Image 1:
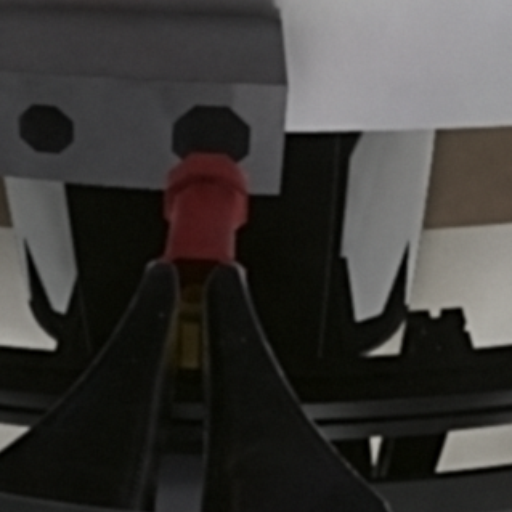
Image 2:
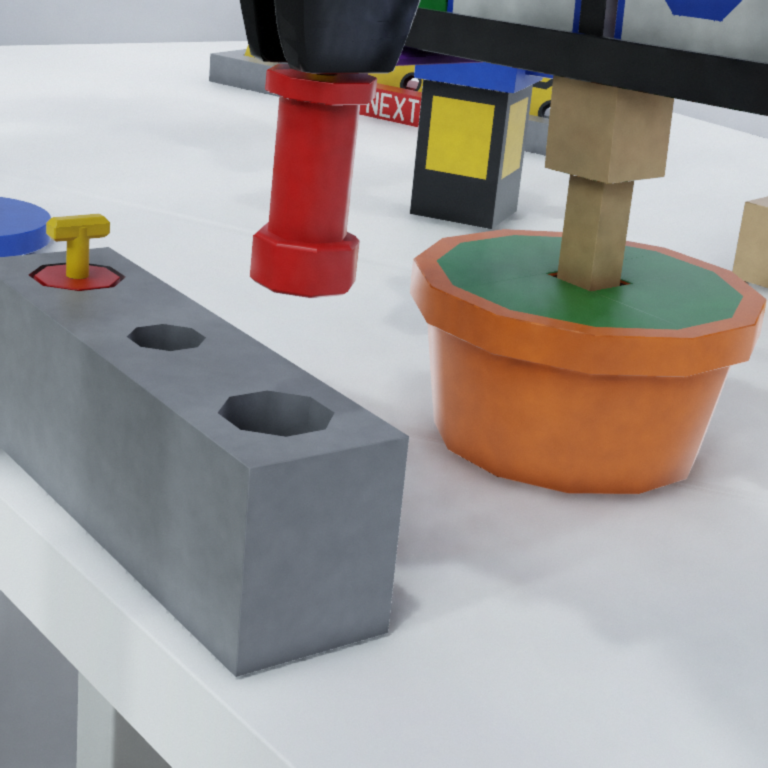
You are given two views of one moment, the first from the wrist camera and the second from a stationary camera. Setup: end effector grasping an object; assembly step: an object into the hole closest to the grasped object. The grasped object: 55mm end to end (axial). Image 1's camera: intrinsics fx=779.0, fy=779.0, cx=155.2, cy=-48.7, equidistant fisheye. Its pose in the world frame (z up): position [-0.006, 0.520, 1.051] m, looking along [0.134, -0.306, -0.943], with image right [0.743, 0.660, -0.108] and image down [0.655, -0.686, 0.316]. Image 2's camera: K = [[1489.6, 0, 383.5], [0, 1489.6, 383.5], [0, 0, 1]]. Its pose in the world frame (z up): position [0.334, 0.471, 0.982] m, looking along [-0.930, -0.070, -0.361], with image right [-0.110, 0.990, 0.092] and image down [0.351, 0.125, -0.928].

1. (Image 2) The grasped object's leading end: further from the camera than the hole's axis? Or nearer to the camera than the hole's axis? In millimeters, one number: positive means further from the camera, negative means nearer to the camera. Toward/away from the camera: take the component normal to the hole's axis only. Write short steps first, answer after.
Image 2: leading end at (302, 283), hole at (276, 412)
Image 1: leading end at (207, 184), hole at (210, 139)
Let g be the gap along the axis, d the offset away from image 2's camera, and s the offset to the right in image 2
s ≈ 3.2 mm
In image 2 it looks 24.9 mm out along the axis: 0.92 g + 0.38 d = 24.9
In image 1 it looks 0.3 mm across the axis (right is positive): -0.86 d + 0.52 s = 0.3
Solving: g = 26.4 mm, d = 1.6 mm
So: 1.6
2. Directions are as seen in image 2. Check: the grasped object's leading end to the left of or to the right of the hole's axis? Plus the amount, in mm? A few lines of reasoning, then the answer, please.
Leading end at (302, 283), hole at (276, 412)
Gap along the axis ≈ 26.3 mm
Pushed straight in, it lands at (292, 410)
Its miss has a component of 16.1 px to the right
Scale that way ≈ 5.1 px/mm
Offset = 16.1 / 5.1 = 3.2 mm
So: right, 3.2 mm
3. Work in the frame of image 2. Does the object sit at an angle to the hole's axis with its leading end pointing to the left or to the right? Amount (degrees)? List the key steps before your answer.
Leading end at (302, 283)
30 mm back along its center line: (317, 127)
If it were straight, that would be at (314, 128)
The difference has a component of 3.0 px to the right
At about 5.45 px/mm, that's 3.0 / 5.45 = 0.6 mm
Its tail end leans asin(0.6 / 30) = 1° that way, so its leading end points to the left
So: left, 1°
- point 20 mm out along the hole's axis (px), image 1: (207, 181)
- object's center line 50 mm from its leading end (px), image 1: (192, 328)
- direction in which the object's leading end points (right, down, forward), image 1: [0.12, -0.29, 0.95]
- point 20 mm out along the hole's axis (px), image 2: (283, 316)
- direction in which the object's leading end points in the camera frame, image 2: [-0.11, 0.93, 0.34]
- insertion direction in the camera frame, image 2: [-0.09, 0.93, 0.36]
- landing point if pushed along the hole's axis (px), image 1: (212, 128)
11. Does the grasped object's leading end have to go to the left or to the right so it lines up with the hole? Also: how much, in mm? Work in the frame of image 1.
left, 0.3 mm
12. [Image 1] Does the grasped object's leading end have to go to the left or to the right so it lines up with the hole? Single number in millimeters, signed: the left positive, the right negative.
0.3
